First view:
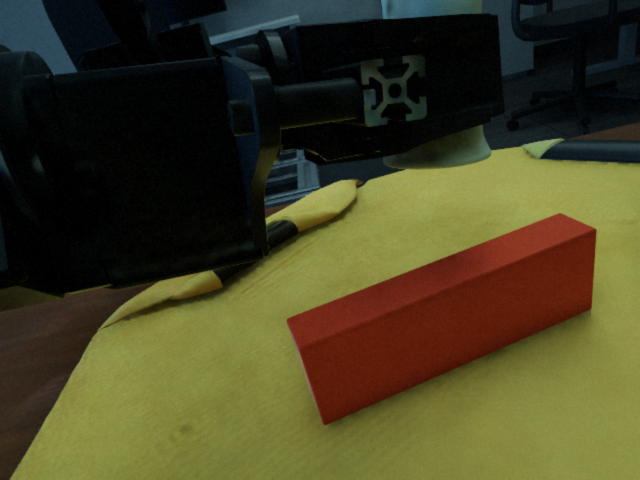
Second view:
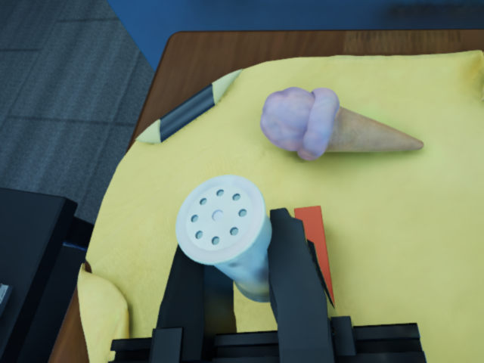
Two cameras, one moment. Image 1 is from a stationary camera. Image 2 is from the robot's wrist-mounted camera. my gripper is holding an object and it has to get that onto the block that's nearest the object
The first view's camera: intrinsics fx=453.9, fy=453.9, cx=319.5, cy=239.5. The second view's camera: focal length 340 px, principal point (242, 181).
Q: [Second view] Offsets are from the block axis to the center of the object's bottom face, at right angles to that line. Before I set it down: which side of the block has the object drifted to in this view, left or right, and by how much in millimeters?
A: Left, 19.8 millimeters

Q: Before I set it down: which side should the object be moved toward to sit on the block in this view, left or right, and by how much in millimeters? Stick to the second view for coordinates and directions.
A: Right, 19.8 millimeters

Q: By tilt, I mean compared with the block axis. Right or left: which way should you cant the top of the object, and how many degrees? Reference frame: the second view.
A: Right, 7.4 degrees

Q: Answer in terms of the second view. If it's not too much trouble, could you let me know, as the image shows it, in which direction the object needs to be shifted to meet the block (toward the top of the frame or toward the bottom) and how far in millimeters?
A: Toward the bottom of the frame, 11.0 mm

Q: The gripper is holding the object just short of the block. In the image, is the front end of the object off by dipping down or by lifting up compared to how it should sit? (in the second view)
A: down
